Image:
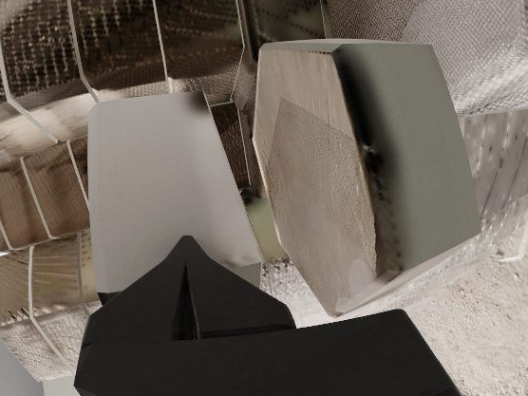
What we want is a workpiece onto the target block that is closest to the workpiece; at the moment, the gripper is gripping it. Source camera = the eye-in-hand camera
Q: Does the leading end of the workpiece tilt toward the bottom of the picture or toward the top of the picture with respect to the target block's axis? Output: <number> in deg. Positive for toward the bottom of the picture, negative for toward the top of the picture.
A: 5

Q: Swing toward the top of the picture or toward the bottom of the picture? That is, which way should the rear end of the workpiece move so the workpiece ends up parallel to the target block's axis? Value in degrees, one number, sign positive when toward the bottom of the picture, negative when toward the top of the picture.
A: 5

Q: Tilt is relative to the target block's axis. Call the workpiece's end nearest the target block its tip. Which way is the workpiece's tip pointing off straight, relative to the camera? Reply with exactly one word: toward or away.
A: away

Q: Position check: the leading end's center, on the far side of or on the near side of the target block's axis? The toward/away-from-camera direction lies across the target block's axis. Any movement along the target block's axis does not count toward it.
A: far side
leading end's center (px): (209, 240)
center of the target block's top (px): (296, 180)
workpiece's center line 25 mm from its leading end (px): (178, 246)
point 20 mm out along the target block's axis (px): (271, 187)
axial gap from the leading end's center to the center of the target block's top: 71.4 mm
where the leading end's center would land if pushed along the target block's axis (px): (294, 217)
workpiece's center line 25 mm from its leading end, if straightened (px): (179, 248)
